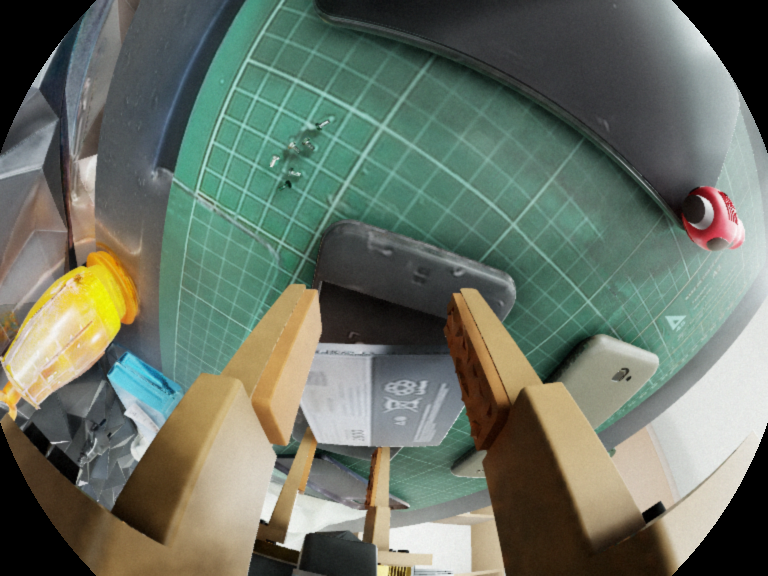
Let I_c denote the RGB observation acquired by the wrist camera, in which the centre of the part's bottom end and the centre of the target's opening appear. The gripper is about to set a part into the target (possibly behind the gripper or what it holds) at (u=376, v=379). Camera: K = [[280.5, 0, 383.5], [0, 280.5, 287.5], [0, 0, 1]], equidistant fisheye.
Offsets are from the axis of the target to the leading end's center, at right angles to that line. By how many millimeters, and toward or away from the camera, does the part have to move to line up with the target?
4.4 mm away from the camera.

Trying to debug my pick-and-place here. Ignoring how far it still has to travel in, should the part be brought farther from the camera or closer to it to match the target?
Farther

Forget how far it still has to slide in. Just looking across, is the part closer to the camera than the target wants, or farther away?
closer

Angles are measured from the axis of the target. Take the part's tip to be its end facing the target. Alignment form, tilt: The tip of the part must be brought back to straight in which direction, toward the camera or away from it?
The tip must be brought back 7° away from the camera.

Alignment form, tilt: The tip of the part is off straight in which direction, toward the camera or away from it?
The tip is off straight by 7° toward the camera.

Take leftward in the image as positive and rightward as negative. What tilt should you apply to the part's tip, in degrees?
-6°

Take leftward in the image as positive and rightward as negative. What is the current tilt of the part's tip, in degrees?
6°

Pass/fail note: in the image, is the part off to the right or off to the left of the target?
Off to the right

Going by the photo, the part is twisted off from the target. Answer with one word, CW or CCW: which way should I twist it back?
CW

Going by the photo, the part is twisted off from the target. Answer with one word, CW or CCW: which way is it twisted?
CCW

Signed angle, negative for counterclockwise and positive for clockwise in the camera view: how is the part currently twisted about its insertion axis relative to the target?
-14°
